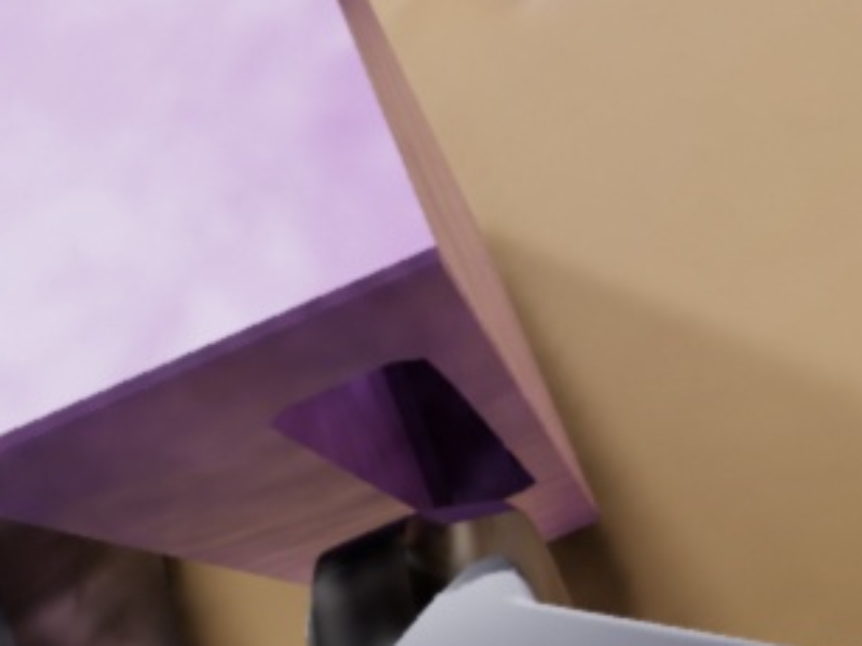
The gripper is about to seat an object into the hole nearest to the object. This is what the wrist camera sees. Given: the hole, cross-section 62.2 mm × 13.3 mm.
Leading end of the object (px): (427, 518)
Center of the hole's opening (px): (435, 460)
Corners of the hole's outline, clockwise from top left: (257, 419), (424, 347), (539, 484), (441, 526)
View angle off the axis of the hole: 75.7 degrees
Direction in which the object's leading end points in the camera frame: [-0.39, -0.91, 0.16]
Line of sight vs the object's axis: 87.3 degrees
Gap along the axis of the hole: 4.8 mm
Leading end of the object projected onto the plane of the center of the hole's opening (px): (411, 474)
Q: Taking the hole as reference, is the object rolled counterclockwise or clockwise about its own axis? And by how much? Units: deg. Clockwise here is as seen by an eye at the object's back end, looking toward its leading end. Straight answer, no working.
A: 3.7 degrees counterclockwise
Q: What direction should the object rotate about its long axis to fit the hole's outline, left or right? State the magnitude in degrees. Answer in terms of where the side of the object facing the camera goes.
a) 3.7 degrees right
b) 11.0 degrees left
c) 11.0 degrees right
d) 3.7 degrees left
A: a
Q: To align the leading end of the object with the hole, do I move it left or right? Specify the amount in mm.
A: 2.6 mm right
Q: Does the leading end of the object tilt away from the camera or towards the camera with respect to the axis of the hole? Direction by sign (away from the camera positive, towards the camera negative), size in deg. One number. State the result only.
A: -9.1
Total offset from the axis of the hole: 3.1 mm
